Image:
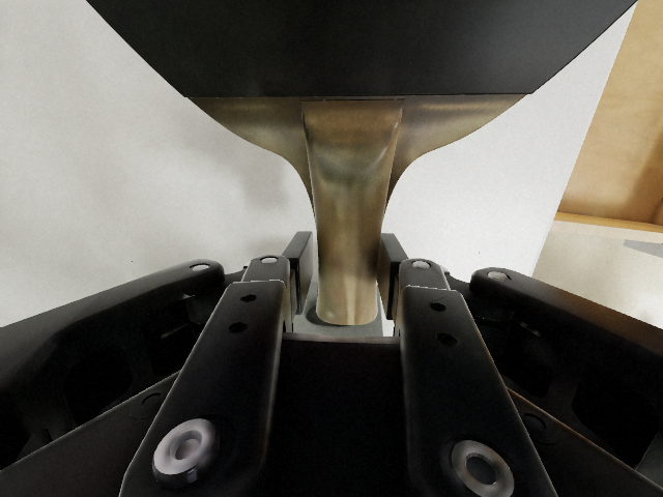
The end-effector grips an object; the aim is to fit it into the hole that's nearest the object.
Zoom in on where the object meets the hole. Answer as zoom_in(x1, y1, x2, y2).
zoom_in(100, 30, 510, 440)
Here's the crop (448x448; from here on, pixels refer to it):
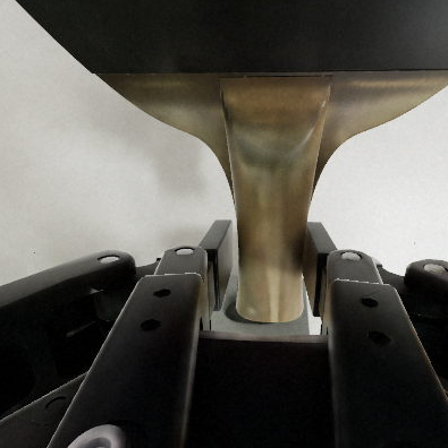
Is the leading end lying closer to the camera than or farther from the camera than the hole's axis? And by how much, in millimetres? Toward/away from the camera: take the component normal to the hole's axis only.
16.6 mm closer
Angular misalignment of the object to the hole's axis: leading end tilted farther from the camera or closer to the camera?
closer
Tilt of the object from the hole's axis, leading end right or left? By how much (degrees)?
1.3° right
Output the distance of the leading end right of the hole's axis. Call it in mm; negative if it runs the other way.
8.1
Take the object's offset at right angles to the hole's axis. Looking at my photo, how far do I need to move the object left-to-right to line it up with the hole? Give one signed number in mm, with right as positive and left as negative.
-8.1 mm
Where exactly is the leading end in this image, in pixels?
(269, 305)
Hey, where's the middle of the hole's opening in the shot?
(254, 303)
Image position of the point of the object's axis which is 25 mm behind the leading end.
(270, 271)
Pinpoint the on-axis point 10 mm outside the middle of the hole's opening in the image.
(254, 293)
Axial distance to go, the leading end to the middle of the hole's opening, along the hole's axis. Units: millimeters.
25.7 mm
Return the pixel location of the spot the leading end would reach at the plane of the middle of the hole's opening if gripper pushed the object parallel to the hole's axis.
(267, 329)
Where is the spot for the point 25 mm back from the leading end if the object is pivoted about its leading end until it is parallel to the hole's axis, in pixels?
(271, 275)
